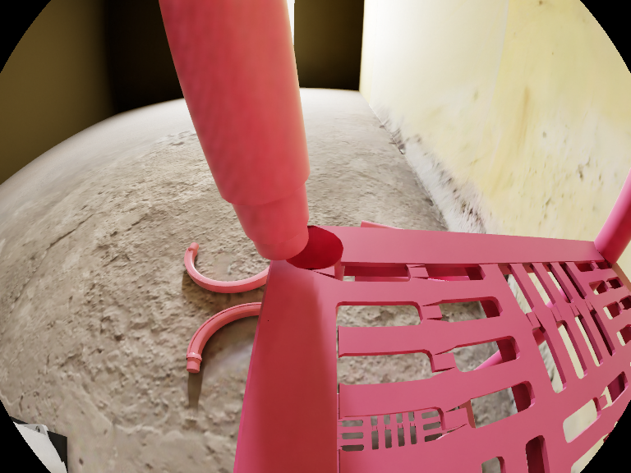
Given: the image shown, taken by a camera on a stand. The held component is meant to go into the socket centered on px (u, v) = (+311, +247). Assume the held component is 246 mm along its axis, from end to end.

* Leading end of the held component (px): [281, 238]
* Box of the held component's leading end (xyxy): [255, 219, 308, 260]
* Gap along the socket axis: 4 mm
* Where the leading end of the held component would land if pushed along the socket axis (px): [282, 248]
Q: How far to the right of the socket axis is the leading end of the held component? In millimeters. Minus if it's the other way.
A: -10
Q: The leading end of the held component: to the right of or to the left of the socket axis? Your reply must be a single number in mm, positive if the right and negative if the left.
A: -10
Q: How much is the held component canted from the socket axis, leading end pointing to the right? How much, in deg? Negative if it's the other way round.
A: 8
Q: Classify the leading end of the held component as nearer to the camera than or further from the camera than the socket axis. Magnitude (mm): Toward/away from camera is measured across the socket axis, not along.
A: 0 mm
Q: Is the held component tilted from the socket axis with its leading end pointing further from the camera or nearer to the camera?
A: Further
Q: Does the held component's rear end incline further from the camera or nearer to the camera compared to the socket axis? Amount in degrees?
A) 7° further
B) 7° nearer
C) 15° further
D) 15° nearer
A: B
